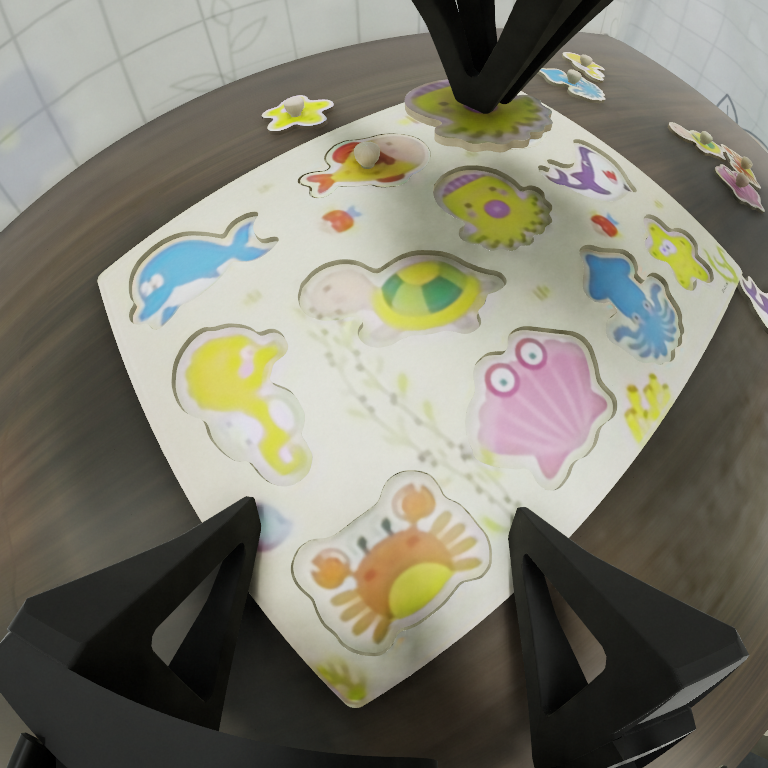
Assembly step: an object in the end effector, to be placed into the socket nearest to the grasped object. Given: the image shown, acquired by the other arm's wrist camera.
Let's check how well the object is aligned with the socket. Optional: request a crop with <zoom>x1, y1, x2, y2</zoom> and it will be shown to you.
<zoom>250, 0, 600, 350</zoom>
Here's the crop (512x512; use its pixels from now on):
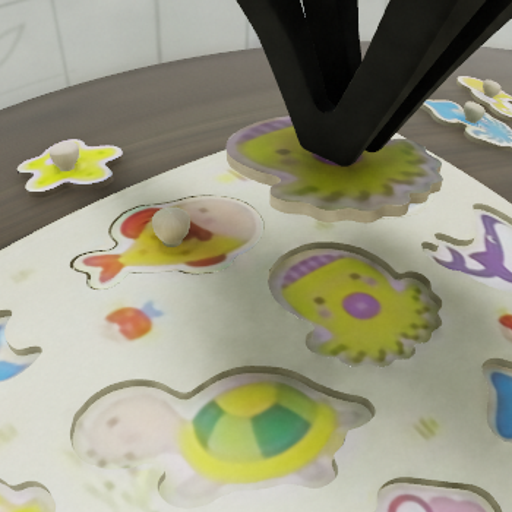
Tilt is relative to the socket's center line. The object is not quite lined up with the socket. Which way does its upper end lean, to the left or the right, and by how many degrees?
To the left, 4°
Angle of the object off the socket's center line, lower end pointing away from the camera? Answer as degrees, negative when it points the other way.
-1
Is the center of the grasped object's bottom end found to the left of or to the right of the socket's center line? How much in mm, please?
16 mm left
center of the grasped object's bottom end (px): [335, 166]
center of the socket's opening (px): [359, 298]
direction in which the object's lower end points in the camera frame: [0.08, 0.37, 0.92]
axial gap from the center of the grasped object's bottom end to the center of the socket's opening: 47 mm
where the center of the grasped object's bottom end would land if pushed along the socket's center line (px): [311, 289]
